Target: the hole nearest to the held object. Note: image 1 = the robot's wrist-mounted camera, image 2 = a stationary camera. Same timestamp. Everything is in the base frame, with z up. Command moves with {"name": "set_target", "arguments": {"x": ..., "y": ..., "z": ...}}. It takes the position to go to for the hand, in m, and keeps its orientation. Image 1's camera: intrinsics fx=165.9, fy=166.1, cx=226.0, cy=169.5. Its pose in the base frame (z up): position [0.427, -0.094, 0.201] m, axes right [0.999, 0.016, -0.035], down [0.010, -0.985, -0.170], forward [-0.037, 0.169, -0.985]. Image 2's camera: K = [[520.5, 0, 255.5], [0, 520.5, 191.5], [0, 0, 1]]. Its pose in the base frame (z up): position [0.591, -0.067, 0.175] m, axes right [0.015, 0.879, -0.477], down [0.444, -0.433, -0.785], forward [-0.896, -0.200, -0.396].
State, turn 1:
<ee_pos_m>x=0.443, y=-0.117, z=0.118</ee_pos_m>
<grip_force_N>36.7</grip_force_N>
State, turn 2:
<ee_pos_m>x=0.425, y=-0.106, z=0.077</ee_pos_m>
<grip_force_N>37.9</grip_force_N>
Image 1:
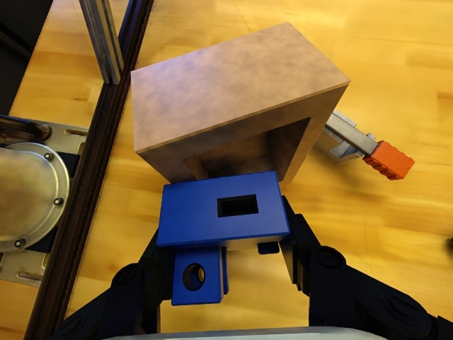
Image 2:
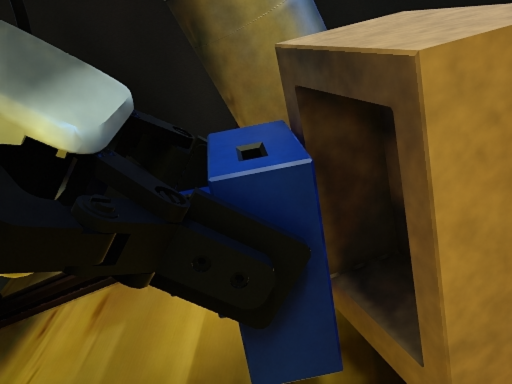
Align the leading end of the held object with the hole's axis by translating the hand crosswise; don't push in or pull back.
{"name": "set_target", "arguments": {"x": 0.443, "y": -0.096, "z": 0.089}}
